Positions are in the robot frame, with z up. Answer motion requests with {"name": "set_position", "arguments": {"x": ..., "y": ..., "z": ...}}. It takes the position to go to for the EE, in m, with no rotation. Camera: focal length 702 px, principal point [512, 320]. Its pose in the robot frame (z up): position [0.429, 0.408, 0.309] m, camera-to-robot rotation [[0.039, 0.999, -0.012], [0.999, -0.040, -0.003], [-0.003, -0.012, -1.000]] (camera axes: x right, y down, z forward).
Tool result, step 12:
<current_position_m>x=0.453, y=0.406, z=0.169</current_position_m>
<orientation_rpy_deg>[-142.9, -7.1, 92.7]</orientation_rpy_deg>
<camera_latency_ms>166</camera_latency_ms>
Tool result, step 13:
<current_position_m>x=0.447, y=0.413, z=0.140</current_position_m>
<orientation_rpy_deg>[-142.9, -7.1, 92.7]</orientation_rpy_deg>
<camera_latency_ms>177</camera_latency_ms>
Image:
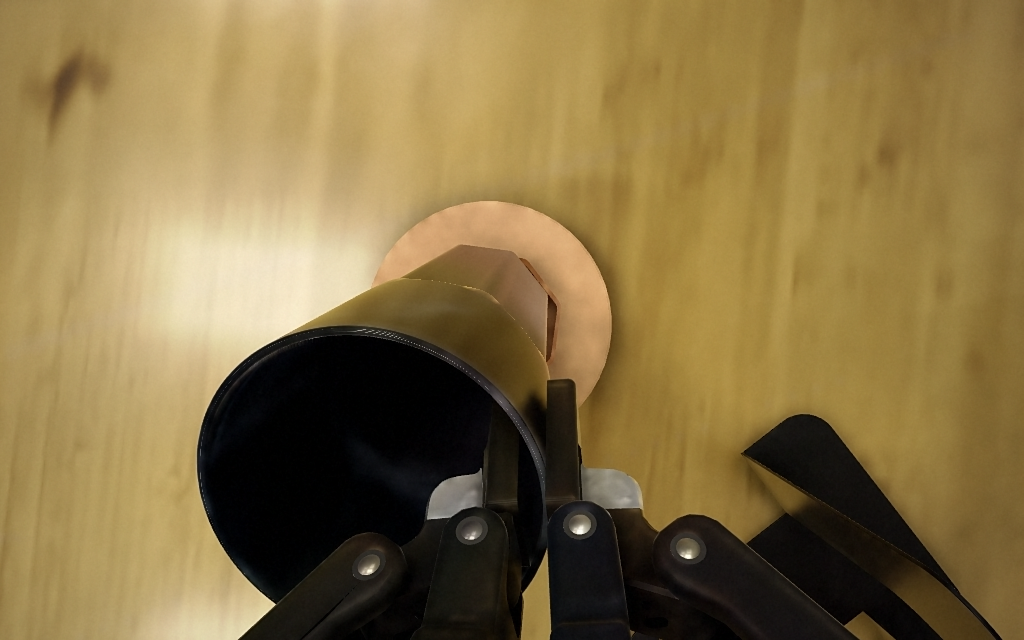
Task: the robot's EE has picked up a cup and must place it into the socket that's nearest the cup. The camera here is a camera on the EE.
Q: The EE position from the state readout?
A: x=0.447, y=0.413, z=0.140
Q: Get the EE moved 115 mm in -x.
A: {"name": "set_position", "arguments": {"x": 0.332, "y": 0.413, "z": 0.140}}
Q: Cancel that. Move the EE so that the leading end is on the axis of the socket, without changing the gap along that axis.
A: {"name": "set_position", "arguments": {"x": 0.453, "y": 0.415, "z": 0.140}}
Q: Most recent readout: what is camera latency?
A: 177 ms
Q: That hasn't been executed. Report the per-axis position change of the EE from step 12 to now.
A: x=-0.006, y=0.007, z=-0.029
